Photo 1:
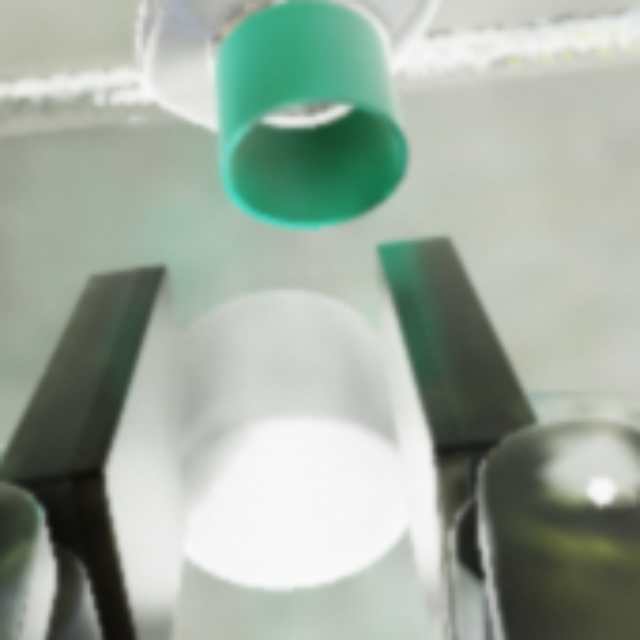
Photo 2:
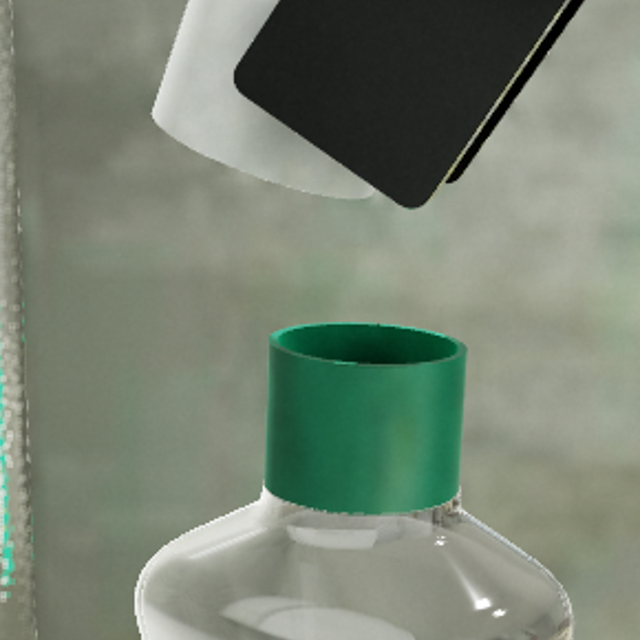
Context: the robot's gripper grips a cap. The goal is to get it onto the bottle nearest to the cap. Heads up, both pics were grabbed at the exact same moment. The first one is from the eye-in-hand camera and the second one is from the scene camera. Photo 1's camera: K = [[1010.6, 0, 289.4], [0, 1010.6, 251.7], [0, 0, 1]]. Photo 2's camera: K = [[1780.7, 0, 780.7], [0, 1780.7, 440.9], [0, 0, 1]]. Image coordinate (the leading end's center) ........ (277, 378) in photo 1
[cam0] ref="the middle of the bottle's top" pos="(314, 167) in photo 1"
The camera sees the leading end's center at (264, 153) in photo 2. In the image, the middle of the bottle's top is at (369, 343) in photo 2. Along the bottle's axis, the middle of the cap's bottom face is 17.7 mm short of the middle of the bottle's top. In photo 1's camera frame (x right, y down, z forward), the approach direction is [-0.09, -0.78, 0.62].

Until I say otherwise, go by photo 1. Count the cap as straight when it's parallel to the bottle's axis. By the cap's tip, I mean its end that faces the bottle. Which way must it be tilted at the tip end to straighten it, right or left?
right

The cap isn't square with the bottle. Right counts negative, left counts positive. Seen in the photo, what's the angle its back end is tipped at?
-1.6°

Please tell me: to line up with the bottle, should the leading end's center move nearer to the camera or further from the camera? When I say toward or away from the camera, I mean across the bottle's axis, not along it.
Nearer

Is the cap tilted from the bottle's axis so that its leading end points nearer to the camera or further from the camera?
Further

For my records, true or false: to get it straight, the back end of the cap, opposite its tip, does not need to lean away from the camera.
False

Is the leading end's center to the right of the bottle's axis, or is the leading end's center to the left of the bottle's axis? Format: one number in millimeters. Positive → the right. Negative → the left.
-6.5

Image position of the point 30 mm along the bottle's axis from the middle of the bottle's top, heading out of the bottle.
(350, 414)

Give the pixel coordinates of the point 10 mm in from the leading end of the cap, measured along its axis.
(286, 446)

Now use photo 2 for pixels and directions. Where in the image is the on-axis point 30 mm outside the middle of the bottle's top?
(381, 49)

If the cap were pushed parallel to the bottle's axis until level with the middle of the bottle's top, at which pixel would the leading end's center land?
(260, 319)

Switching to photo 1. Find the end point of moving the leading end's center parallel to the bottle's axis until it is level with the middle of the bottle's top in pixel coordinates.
(265, 248)

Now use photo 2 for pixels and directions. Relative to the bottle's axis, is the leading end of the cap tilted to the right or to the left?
Left

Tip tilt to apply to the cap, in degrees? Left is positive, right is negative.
-16.4°
